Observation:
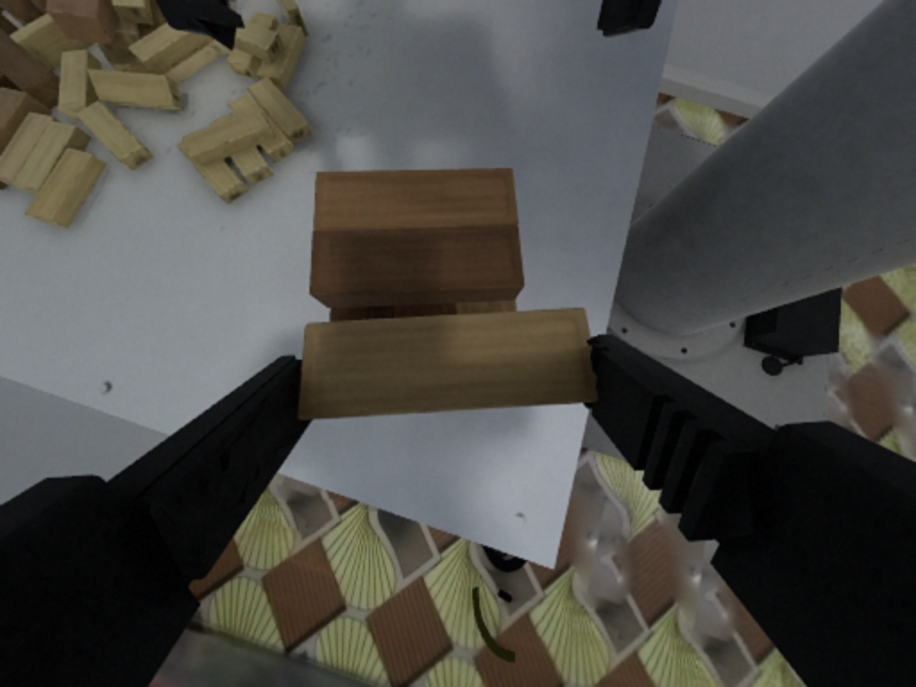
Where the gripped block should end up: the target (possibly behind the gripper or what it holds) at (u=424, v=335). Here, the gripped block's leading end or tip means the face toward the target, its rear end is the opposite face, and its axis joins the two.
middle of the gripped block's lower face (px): (450, 369)
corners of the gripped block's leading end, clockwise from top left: (329, 337), (565, 324), (578, 403), (324, 419)
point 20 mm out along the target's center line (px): (418, 318)
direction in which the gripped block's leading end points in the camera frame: [0.00, 0.26, 0.97]
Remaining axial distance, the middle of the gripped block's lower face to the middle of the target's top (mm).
Unclear from nearly end-on: probably 13 to 24 mm. A side view would help.
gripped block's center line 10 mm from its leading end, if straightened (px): (450, 365)
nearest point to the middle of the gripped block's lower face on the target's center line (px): (419, 320)
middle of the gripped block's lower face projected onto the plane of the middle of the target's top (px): (449, 375)
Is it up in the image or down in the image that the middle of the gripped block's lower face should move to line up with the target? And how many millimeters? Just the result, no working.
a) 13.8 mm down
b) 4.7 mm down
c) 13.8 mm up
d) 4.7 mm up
c
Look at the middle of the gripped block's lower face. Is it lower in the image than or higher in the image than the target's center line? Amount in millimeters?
13.8 mm lower
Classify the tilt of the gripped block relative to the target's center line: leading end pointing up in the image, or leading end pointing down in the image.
down
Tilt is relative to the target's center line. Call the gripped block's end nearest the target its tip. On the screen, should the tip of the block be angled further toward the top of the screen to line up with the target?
Yes
